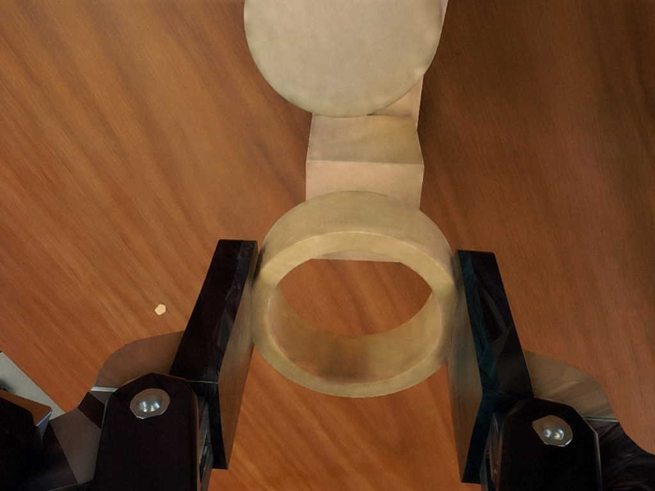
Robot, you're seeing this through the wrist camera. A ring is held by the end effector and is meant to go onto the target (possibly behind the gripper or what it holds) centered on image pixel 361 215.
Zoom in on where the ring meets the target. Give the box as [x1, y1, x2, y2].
[210, 100, 510, 400]
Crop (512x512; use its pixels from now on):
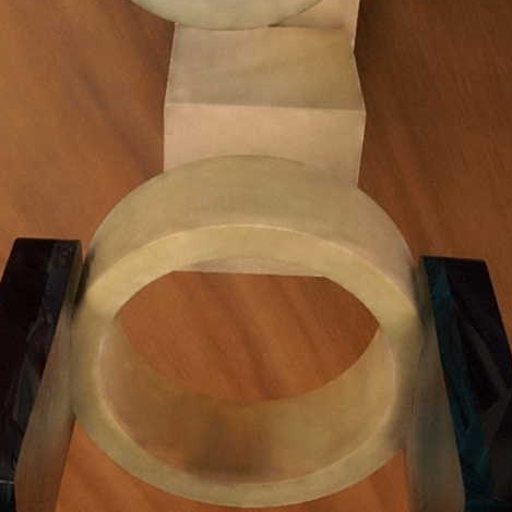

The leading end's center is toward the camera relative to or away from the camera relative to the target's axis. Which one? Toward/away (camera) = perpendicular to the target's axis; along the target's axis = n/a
toward

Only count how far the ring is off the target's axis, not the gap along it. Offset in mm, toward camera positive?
3.1 mm

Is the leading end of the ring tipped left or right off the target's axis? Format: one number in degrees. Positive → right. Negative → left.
1
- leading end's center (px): [248, 298]
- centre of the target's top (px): [259, 196]
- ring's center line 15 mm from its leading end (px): [245, 380]
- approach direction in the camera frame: [0.04, -0.56, 0.83]
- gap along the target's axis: 28.8 mm
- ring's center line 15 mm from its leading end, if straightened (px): [248, 380]
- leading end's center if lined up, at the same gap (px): [261, 318]
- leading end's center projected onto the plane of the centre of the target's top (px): [248, 178]
